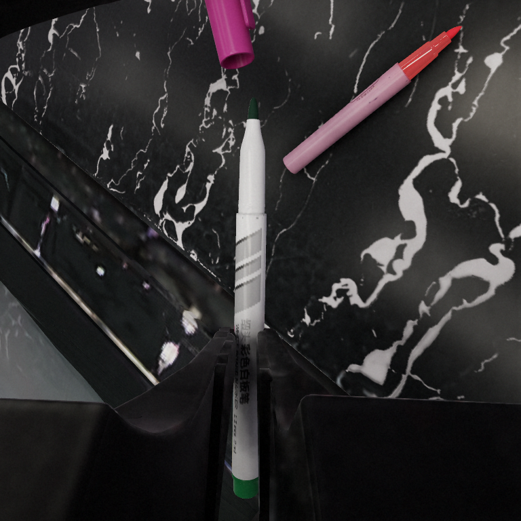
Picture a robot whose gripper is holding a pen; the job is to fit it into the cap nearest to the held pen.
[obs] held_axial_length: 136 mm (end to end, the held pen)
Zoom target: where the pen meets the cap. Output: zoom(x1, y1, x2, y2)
zoom(160, 20, 330, 190)
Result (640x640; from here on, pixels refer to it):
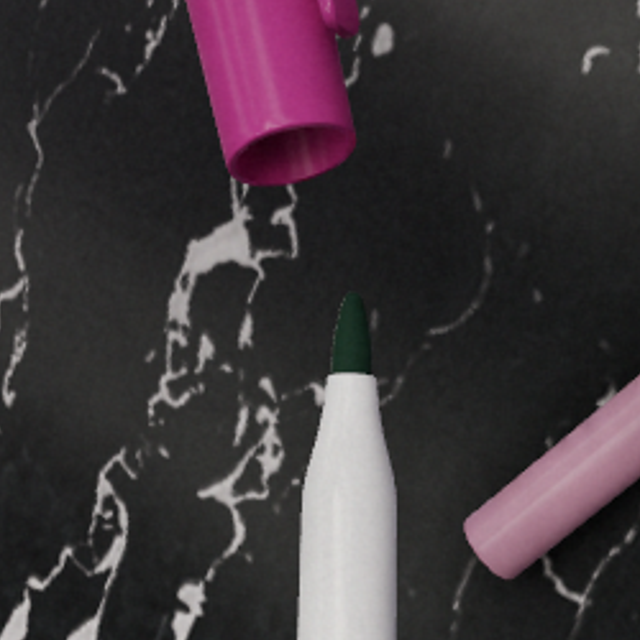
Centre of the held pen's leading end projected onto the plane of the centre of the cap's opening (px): (323, 162)
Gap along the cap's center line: 11 mm
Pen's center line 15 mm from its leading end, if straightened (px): (394, 468)

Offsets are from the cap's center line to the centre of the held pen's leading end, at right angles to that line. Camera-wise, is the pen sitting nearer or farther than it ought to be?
farther
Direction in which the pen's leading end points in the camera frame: [0.02, -0.99, -0.16]
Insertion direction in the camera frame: [-0.22, -0.97, -0.02]
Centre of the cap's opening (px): (292, 155)
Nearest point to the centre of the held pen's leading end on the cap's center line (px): (322, 287)

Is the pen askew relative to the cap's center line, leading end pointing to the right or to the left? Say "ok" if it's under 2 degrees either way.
Right

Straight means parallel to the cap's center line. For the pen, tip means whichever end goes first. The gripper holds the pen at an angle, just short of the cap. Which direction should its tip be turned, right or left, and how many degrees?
Left, 15 degrees
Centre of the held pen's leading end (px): (353, 291)
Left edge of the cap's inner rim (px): (236, 170)
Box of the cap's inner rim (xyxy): [236, 127, 347, 183]

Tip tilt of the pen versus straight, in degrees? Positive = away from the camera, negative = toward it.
-7°

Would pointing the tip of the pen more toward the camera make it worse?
Yes
